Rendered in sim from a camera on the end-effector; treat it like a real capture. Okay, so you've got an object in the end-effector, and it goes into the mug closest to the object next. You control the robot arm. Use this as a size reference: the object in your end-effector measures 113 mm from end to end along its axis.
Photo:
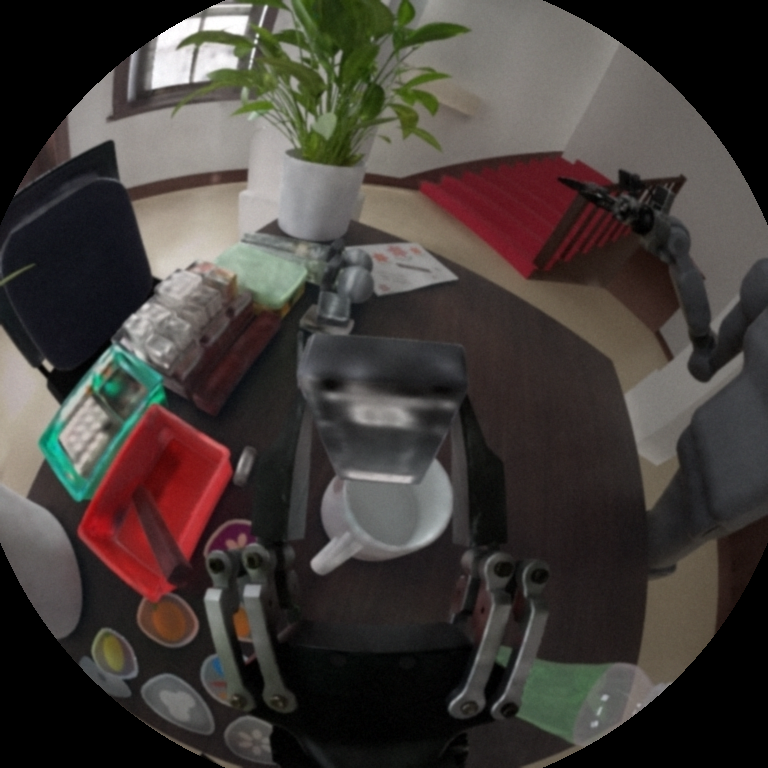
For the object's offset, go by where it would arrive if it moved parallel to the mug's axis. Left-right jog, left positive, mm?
-20 mm
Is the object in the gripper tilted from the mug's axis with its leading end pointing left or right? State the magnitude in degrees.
16° right
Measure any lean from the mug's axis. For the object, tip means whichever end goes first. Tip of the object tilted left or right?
Right
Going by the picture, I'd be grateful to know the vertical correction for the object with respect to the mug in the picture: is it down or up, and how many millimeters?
Down, 11 mm
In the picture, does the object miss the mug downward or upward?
It misses upward in the picture.
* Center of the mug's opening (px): [402, 493]
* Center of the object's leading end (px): [380, 471]
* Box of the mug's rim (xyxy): [348, 443, 450, 546]
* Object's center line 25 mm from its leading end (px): [381, 458]
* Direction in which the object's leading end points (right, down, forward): [-0.02, 0.58, 0.82]
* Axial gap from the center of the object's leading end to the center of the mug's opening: 15 mm
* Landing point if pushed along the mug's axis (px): [374, 477]
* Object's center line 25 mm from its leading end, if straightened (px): [392, 459]
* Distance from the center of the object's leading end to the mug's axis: 23 mm
